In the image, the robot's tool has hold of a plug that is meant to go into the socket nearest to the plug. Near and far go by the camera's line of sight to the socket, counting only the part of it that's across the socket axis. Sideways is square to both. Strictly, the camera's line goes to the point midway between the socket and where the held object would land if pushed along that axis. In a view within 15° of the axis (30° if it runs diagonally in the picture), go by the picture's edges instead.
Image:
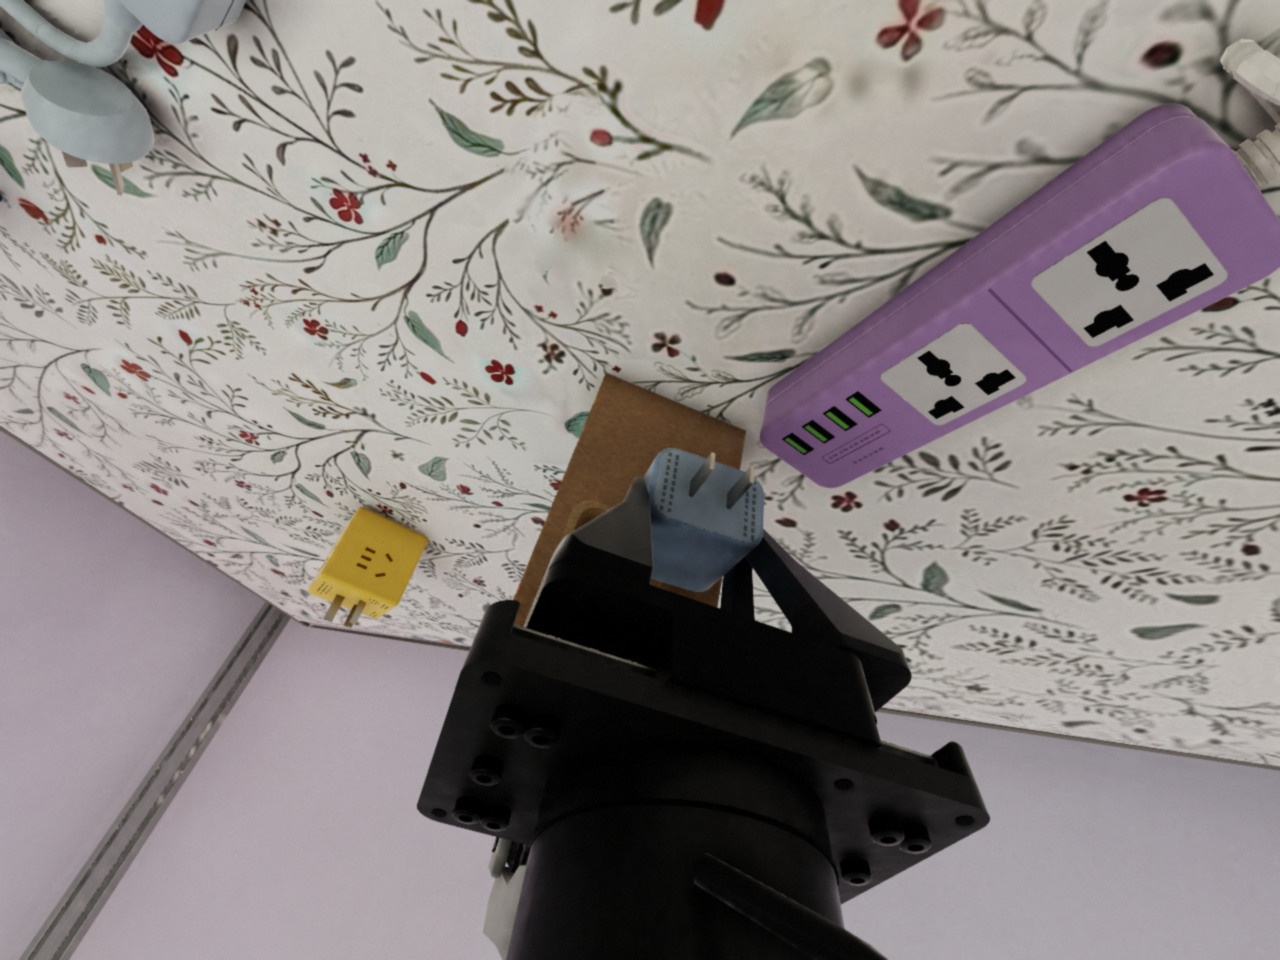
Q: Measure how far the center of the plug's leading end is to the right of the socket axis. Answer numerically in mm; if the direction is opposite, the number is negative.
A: 14.1

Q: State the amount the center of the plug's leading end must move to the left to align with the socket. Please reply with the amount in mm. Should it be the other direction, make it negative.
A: 14.1

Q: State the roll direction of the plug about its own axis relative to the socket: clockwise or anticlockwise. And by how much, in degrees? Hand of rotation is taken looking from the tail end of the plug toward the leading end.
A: anticlockwise, 5°
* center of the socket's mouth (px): (619, 550)
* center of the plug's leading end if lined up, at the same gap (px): (633, 528)
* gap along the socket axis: 18.5 mm
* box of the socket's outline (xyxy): [560, 502, 672, 601]

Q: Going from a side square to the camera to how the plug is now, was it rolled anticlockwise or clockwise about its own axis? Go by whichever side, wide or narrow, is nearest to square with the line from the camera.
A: anticlockwise
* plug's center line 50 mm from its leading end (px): (725, 476)
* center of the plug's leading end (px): (666, 548)

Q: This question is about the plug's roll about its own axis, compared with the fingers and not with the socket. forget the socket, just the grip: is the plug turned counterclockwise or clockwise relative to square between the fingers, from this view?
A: counterclockwise

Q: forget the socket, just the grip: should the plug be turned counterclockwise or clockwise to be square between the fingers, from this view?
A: clockwise
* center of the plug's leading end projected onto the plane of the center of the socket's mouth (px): (650, 568)
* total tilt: 1°
